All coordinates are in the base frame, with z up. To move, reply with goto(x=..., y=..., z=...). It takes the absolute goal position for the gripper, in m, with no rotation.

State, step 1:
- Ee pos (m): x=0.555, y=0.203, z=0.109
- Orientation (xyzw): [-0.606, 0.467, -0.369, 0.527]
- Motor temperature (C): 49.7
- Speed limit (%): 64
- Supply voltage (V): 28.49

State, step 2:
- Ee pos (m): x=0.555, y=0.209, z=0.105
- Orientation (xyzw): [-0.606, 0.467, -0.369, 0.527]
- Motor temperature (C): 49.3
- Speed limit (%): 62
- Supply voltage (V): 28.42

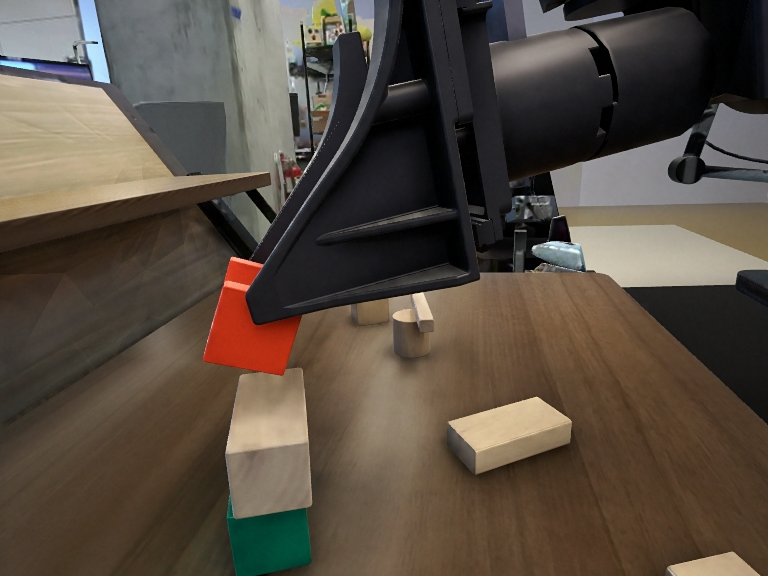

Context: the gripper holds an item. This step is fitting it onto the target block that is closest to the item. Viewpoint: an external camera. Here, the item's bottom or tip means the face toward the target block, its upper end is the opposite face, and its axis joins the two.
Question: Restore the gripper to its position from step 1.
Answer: goto(x=0.555, y=0.203, z=0.109)
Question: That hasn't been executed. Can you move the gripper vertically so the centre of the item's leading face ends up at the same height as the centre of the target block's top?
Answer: goto(x=0.555, y=0.209, z=0.082)
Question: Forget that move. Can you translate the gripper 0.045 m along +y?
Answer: goto(x=0.555, y=0.254, z=0.105)
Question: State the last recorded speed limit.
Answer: 62%
